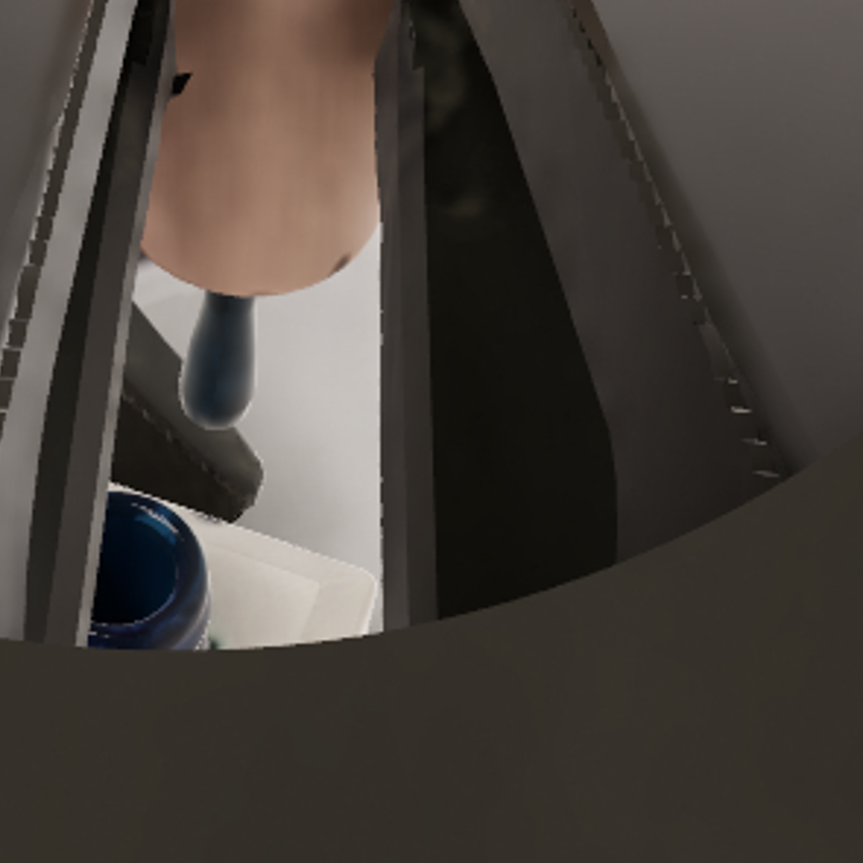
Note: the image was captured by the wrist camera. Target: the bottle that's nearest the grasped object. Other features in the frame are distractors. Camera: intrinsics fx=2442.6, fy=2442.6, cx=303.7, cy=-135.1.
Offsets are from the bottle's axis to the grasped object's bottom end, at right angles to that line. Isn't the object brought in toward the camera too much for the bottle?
No

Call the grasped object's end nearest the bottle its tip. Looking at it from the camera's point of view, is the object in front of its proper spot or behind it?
behind

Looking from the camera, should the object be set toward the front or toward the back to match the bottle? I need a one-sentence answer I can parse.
It should be set toward the front.

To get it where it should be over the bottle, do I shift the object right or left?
left

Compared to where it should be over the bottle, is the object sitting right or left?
right

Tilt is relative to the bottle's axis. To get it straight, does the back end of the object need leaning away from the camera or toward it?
Away from the camera

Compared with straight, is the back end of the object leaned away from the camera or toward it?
Toward the camera
